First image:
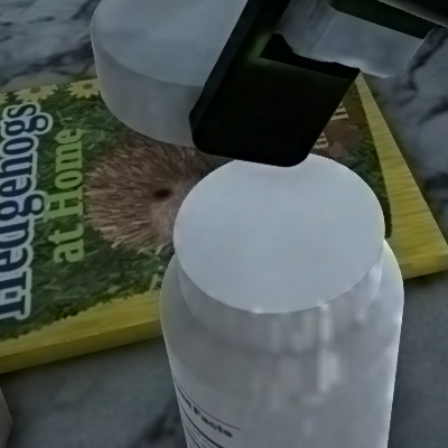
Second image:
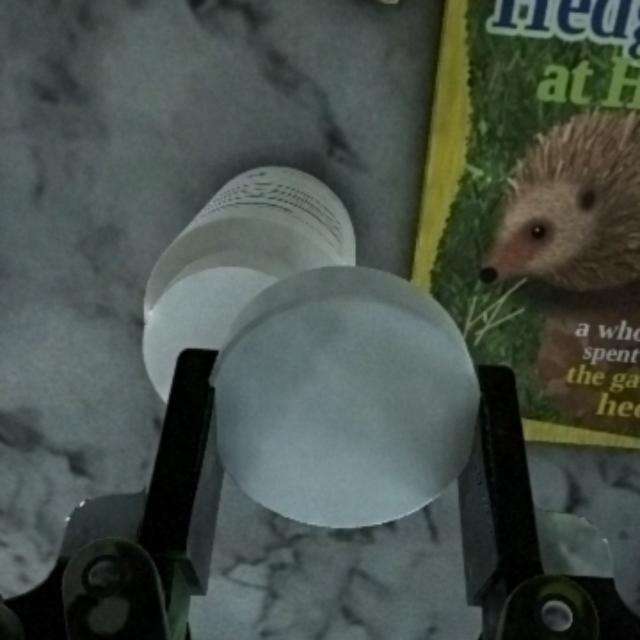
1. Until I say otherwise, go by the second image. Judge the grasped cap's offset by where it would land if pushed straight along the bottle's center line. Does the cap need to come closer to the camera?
No.

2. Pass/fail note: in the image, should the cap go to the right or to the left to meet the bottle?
To the left

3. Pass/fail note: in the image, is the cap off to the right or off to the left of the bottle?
Off to the right

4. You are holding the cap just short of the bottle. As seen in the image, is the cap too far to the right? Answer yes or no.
Yes

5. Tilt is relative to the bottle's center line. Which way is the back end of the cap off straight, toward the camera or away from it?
Away from the camera, by 2.5°.
